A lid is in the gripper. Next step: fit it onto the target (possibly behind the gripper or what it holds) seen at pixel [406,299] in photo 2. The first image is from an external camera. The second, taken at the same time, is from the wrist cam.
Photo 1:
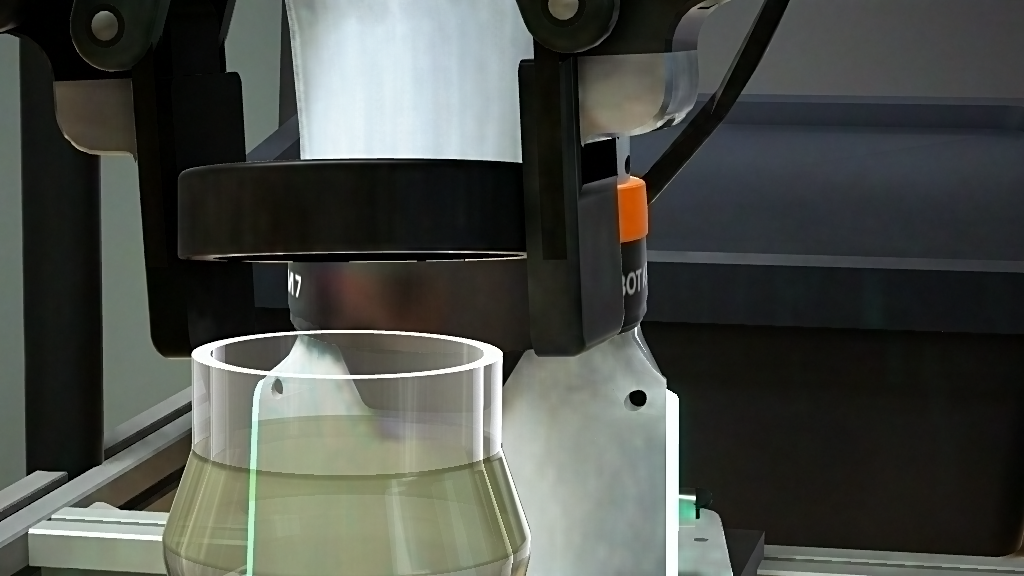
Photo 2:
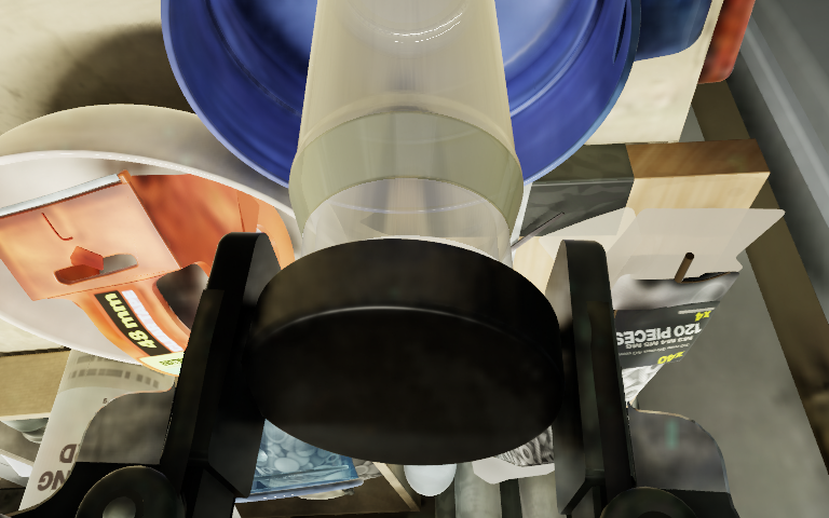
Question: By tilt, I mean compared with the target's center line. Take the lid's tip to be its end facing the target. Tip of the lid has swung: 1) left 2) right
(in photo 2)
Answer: 2
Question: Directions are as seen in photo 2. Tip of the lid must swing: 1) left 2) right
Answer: 1
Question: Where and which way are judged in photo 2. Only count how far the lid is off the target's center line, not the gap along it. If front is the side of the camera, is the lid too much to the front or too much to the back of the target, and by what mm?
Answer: Too much to the front, 7 mm.
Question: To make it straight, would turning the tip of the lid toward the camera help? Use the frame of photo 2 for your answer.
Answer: Yes
